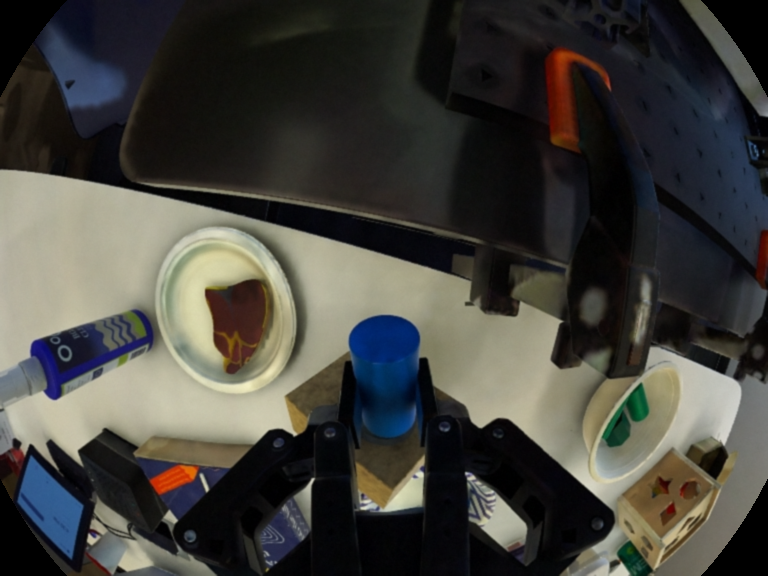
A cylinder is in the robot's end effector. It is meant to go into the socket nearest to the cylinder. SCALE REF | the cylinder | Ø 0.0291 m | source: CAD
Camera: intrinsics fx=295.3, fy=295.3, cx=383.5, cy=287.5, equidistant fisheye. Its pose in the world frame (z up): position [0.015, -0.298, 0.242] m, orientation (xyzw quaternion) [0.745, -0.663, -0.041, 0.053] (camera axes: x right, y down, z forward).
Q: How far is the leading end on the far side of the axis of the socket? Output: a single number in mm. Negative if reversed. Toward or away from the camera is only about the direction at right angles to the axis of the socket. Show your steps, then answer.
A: Leading end at (388, 415), socket at (383, 416)
Gap along the axis ≈ 10.4 mm
Pushed straight in, it lands at (386, 424)
Its miss has a component of 7.2 px towards the camera
Scale that way ≈ 1.45 px/mm
Offset = 7.2 / 1.45 = 5.0 mm
Answer: -5.0
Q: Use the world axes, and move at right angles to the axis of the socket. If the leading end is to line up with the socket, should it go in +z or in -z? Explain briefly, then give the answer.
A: Move right ≈ -2.8 mm, along [-0.07, -0.99, 0.13]
Move away from the camera ≈ 4.9 mm, along [0.44, -0.15, -0.88]
z: -2.8 × 0.13 + 4.9 × -0.88 = -4.7 mm
Answer: -z
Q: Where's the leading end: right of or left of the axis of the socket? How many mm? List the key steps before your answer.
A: Leading end at (388, 415), socket at (383, 416)
Gap along the axis ≈ 10.4 mm
Pushed straight in, it lands at (386, 424)
Its miss has a component of 4.8 px right
Scale that way ≈ 1.73 px/mm
Offset = 4.8 / 1.73 = 2.8 mm
Answer: 2.8 mm right
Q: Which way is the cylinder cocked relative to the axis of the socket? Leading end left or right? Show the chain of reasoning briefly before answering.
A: Leading end at (388, 415)
50 mm back along its center line: (384, 353)
If it were straight, that would be at (403, 355)
The difference has a component of 18.5 px left
At about 2.36 px/mm, that's 18.5 / 2.36 = 7.8 mm
Its tail end leans asin(7.8 / 50) = 9° that way, so its leading end points right
Answer: right
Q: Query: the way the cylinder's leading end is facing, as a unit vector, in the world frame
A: [-0.88, -0.16, -0.44]
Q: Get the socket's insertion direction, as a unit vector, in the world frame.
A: [-0.89, 0.00, -0.45]
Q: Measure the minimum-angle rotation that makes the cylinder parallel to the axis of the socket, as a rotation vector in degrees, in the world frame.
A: [4, 0, -8]
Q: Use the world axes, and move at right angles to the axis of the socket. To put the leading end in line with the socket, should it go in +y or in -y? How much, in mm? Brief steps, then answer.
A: Move right ≈ -2.8 mm, along [-0.07, -0.99, 0.13]
Move away from the camera ≈ 4.9 mm, along [0.44, -0.15, -0.88]
y: -2.8 × -0.99 + 4.9 × -0.15 = 2.0 mm
Answer: 2.0 mm +y
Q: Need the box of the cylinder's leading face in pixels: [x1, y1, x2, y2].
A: [362, 394, 415, 438]
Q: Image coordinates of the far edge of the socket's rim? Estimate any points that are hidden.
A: (388, 395)
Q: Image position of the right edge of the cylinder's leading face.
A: (415, 418)
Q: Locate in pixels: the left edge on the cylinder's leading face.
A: (363, 411)
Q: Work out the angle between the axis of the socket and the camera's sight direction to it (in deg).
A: 31
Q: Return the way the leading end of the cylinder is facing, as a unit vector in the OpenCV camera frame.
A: [0.05, 0.83, 0.56]
